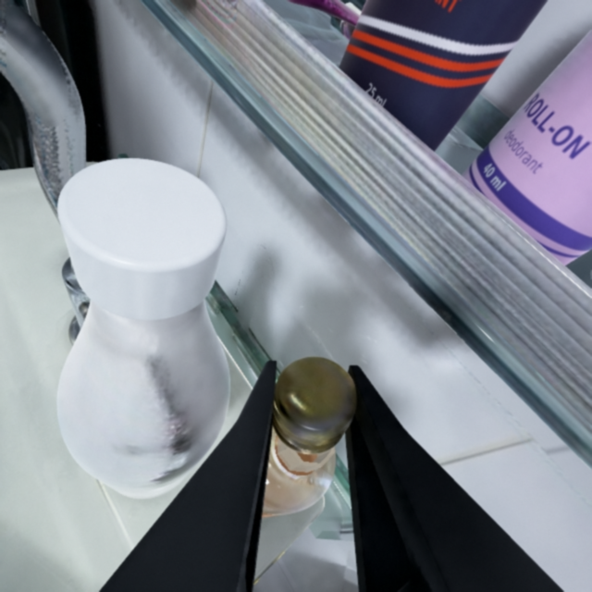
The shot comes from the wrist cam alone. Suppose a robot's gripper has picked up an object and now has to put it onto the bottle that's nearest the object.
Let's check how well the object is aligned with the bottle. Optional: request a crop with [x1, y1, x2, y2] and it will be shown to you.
[180, 330, 370, 520]
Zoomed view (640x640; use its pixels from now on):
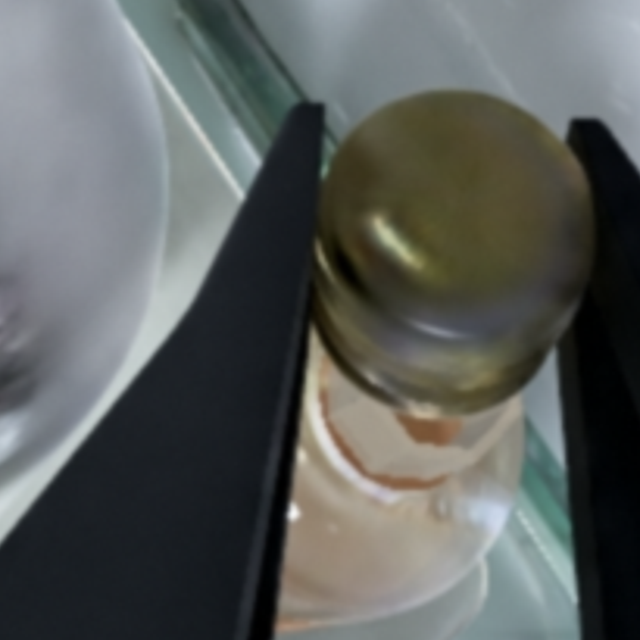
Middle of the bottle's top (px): [443, 367]
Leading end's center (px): [434, 282]
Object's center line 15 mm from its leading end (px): [454, 217]
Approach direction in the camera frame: [-0.35, 0.54, 0.76]
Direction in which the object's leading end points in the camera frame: [-0.09, 0.66, 0.74]
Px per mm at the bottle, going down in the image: 9.1
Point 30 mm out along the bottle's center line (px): [561, 301]
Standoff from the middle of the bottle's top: 21.8 mm
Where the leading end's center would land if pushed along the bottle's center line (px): [364, 332]
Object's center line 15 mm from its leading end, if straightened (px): [496, 237]
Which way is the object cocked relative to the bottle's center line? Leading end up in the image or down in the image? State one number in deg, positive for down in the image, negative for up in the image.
+6
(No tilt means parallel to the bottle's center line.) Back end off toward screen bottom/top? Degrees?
Toward screen top, 6°
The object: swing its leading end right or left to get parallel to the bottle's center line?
Left
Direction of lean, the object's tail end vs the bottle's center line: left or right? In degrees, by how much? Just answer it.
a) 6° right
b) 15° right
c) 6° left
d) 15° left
d
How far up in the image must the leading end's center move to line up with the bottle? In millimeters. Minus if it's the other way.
-3.0
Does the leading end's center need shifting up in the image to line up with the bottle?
No
